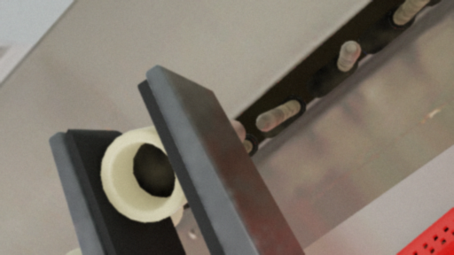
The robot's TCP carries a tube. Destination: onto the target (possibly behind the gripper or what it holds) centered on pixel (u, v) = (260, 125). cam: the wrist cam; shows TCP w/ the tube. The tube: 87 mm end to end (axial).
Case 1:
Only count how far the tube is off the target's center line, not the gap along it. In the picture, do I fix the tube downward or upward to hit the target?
Fix it upward in the picture.
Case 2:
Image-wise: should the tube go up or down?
Up
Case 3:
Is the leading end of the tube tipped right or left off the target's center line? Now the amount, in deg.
left, 1°
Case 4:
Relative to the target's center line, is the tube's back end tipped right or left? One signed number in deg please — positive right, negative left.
1
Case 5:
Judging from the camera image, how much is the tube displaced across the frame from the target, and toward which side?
10.1 mm toward the left
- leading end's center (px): (232, 133)
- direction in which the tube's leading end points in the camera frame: [0.25, -0.10, 0.96]
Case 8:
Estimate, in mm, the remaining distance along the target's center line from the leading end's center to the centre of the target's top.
Hard to tell when looking along the axis: roughly 7 to 27 mm. A look from the side would settle it.
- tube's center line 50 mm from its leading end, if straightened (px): (192, 152)
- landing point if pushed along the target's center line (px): (238, 130)
